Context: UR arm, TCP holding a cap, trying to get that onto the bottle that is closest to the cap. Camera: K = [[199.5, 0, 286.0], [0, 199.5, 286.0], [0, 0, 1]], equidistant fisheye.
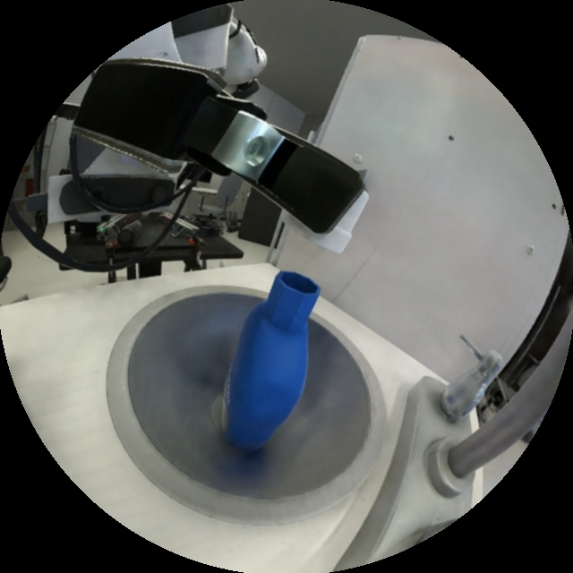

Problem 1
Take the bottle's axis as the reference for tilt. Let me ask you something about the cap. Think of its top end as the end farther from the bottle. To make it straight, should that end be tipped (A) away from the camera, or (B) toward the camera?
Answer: A

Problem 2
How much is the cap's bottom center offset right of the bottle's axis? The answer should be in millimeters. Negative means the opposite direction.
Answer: -2.3

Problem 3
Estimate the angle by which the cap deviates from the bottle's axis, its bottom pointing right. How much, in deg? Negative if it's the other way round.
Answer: -9

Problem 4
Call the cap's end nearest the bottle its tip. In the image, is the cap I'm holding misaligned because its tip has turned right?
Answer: No
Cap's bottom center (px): (311, 234)
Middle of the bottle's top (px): (299, 282)
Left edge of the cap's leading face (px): (281, 217)
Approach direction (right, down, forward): [-0.33, 0.85, 0.41]
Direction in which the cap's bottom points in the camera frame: [-0.45, 0.77, 0.45]
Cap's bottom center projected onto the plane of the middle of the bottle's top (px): (293, 282)
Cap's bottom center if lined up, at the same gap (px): (318, 235)
